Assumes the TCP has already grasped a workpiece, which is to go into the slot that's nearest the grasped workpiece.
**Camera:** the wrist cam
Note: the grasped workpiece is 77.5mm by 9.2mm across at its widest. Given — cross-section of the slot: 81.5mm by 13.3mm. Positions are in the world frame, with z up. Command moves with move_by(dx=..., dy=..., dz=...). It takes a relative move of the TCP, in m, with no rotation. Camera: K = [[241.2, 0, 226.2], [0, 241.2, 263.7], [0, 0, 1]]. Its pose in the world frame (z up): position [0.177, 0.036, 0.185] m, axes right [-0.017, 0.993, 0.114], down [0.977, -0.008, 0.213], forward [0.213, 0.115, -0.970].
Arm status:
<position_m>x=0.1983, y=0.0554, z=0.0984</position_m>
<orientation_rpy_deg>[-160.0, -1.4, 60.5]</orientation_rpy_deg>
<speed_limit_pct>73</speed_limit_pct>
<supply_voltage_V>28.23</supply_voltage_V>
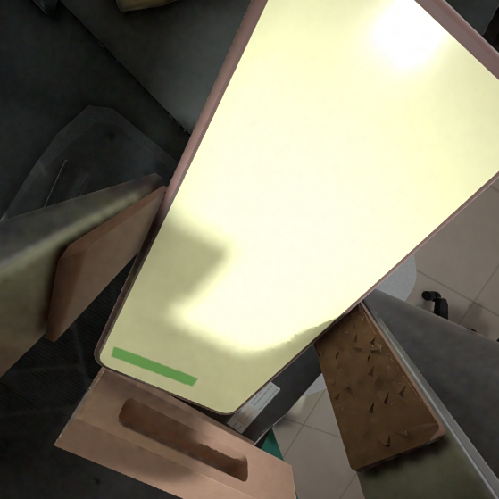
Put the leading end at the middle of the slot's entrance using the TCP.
move_by(dx=0.0326, dy=0.0118, dz=0.0031)
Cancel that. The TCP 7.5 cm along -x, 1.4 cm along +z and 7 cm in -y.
move_by(dx=-0.0750, dy=-0.0700, dz=0.0140)
